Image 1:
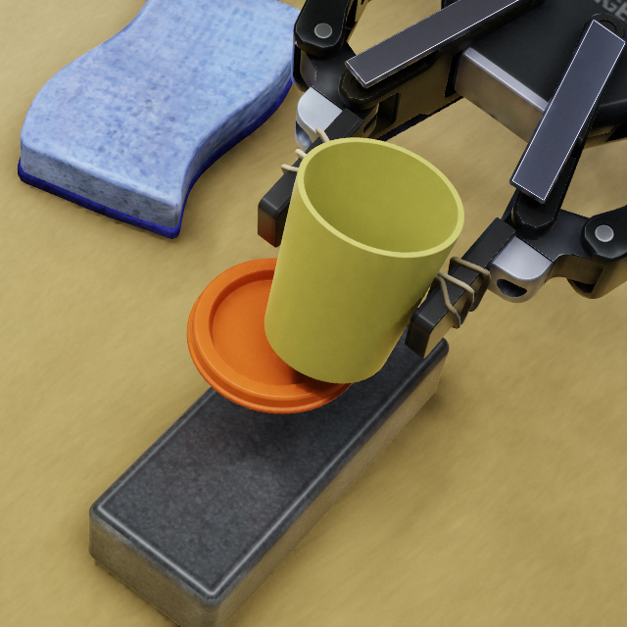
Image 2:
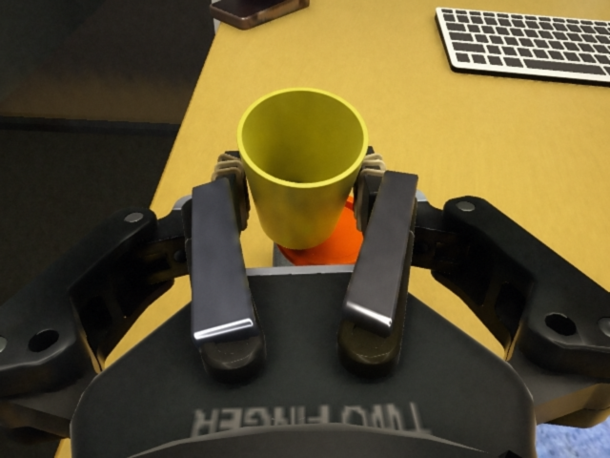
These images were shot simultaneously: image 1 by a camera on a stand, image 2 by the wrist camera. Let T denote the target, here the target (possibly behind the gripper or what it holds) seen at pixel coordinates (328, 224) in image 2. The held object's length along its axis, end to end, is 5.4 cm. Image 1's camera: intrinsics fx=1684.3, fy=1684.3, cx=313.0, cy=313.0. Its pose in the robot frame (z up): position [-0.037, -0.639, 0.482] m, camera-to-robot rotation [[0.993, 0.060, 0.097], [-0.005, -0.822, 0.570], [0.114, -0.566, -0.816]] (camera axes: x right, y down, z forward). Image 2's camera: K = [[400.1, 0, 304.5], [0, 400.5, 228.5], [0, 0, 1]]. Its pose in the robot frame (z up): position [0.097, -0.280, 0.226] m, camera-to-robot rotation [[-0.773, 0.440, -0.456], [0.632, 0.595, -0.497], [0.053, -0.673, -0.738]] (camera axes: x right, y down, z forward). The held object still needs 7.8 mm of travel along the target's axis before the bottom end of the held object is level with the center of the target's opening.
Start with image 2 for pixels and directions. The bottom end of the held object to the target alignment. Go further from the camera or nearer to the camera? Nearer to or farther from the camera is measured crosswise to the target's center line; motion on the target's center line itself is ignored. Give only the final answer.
Further

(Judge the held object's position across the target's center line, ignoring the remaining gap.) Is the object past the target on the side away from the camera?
No

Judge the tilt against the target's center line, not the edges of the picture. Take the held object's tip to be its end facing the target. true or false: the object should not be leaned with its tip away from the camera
true

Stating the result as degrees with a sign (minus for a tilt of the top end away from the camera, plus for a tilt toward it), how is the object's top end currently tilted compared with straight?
+13°

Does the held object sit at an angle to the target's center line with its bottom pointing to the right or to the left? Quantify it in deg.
1° left

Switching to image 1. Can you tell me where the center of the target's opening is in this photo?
[278, 325]

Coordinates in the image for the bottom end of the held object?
[326, 336]

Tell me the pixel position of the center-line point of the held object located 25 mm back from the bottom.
[350, 273]

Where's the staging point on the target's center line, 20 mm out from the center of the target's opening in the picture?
[285, 284]

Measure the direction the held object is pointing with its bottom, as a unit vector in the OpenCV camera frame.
[-0.26, 0.68, 0.68]

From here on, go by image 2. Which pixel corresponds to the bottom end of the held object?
[298, 214]

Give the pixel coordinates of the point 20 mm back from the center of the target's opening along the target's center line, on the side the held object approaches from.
[333, 193]

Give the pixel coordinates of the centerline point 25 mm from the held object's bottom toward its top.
[300, 182]

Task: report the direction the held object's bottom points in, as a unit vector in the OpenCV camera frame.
[-0.04, 0.49, 0.87]

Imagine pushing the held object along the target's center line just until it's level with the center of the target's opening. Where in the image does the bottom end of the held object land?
[297, 226]

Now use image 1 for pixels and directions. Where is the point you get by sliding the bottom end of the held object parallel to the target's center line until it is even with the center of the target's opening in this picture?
[322, 351]

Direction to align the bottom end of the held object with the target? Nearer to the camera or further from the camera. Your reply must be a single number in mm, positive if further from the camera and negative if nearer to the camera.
5.8

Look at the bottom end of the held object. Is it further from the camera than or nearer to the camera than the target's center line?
Nearer

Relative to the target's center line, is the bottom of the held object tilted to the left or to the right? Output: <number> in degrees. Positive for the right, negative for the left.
-7

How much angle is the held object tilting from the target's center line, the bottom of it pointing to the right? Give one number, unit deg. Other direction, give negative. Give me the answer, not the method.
-7
